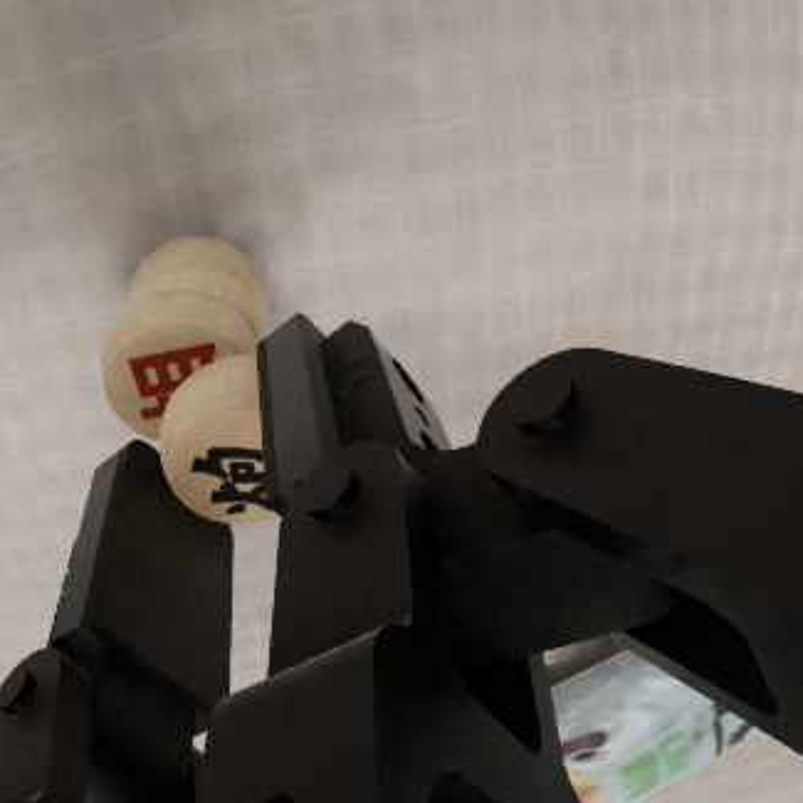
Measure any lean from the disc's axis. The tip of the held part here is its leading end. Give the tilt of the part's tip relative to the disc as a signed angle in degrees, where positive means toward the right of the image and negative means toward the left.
-4°
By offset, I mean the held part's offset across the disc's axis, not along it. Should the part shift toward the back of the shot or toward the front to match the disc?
Toward the front
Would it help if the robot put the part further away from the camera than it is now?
No
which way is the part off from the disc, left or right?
right
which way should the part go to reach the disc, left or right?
left
